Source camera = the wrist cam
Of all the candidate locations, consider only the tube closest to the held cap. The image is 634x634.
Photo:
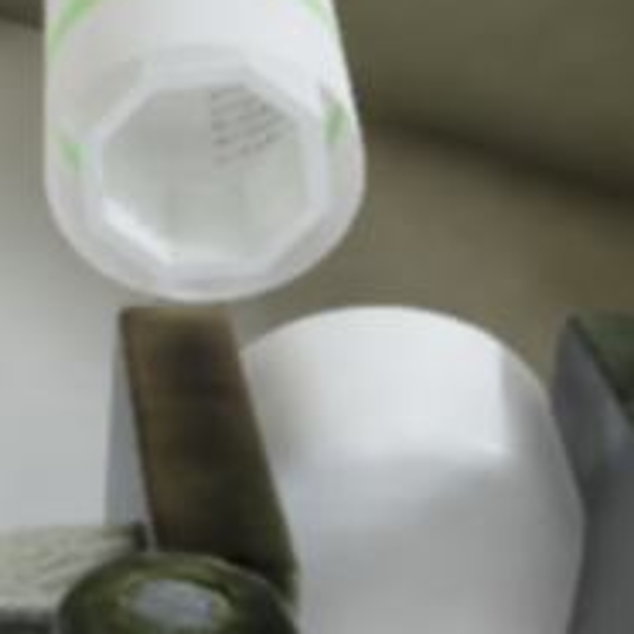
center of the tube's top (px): (204, 176)
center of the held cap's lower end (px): (369, 453)
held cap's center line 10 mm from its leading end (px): (390, 547)
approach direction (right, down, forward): [0.06, -0.51, 0.86]
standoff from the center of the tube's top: 26.7 mm
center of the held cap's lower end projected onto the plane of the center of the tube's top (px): (326, 238)
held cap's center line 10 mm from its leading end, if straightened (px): (388, 549)
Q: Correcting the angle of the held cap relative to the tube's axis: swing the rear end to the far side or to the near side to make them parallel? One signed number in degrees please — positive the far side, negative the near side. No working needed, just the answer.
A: 1
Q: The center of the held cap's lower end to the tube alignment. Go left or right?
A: left
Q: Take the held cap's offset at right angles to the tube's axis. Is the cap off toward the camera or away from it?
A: away
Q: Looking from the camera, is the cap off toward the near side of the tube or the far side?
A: Far side
